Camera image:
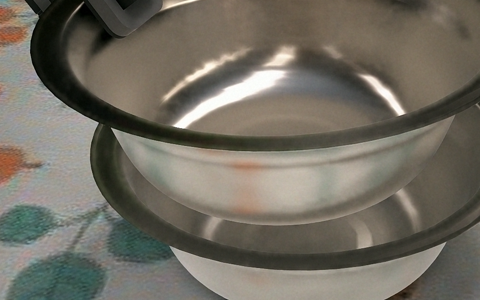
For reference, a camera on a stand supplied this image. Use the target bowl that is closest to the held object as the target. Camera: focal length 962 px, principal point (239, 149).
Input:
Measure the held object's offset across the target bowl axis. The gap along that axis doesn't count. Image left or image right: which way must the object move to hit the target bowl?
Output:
Image right
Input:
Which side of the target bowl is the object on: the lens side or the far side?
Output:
the lens side
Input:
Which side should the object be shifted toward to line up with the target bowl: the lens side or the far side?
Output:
the far side
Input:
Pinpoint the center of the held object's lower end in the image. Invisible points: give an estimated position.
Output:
(282, 153)
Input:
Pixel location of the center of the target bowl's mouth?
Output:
(304, 131)
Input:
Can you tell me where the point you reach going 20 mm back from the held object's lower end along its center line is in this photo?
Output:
(280, 95)
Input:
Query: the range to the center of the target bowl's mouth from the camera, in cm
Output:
30.2 cm
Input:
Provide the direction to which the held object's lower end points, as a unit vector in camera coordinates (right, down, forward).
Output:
[0.05, 0.84, 0.55]
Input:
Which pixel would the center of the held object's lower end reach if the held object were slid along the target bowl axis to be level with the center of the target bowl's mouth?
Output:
(282, 162)
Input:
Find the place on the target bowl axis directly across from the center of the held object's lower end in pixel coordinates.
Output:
(304, 123)
